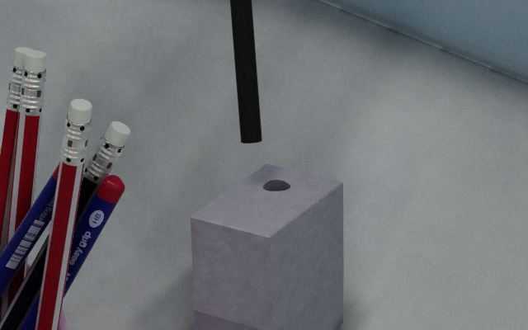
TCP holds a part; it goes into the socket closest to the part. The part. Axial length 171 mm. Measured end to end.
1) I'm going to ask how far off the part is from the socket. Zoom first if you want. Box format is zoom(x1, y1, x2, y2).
zoom(160, 40, 320, 200)
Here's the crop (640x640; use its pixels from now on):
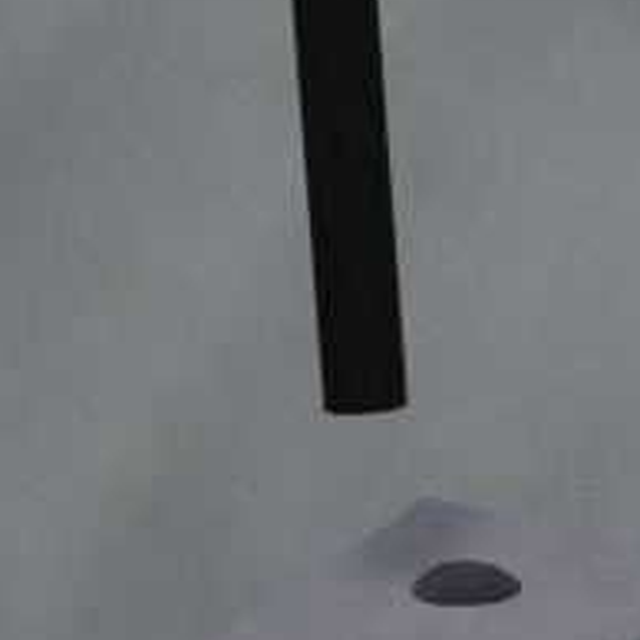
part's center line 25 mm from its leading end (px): (343, 116)
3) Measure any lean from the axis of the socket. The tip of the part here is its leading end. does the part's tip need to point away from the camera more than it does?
yes
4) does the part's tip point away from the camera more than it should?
no
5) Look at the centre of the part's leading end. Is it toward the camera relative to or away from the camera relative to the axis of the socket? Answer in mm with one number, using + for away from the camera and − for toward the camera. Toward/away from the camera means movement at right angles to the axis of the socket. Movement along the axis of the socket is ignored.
-0.6
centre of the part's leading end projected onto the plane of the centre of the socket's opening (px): (369, 590)
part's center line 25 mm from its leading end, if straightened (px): (358, 129)
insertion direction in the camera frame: [0.02, 0.91, 0.42]
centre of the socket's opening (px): (465, 584)
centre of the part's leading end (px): (365, 404)
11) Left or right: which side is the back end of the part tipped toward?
Left
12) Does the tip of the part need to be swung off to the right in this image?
No.
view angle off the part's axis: 75°
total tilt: 9°
